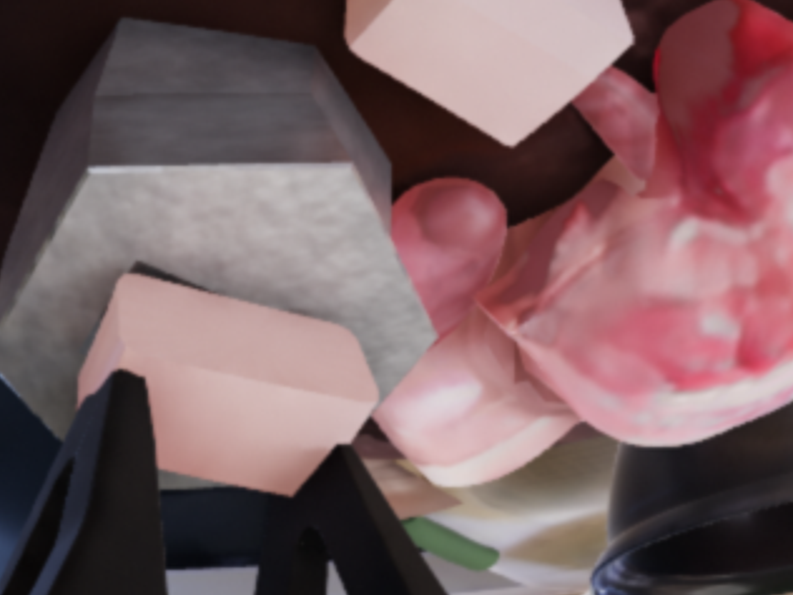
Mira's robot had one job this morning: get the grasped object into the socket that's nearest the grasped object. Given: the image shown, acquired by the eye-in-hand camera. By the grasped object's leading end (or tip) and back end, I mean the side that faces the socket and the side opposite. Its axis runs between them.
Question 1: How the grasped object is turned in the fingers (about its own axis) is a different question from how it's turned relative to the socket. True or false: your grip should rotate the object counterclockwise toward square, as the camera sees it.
False
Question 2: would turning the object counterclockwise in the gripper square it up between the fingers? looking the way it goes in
no
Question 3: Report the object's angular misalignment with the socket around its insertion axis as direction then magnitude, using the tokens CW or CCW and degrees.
CCW 9
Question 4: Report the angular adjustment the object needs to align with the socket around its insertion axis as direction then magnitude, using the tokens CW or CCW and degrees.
CW 9
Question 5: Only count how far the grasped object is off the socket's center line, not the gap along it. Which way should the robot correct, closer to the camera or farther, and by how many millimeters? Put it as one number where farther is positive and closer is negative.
+2.5 mm
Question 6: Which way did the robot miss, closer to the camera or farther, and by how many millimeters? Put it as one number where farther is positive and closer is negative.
-2.5 mm
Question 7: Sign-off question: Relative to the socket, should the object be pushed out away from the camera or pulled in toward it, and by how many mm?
Out away from the camera, 2.5 mm
